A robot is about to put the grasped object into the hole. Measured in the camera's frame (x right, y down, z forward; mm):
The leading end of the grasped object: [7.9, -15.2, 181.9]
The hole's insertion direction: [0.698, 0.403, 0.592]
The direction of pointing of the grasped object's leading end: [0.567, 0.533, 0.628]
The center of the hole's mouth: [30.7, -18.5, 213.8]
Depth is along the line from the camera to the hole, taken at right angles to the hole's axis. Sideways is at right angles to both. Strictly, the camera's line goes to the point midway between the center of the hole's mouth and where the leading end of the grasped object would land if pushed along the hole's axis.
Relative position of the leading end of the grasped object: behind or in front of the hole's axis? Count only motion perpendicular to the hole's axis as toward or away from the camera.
in front

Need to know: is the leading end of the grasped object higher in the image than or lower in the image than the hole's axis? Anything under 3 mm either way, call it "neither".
lower

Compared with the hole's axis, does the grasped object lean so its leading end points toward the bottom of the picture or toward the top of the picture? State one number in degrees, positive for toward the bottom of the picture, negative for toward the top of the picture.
11

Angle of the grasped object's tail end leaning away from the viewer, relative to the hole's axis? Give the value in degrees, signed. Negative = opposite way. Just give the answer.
-2
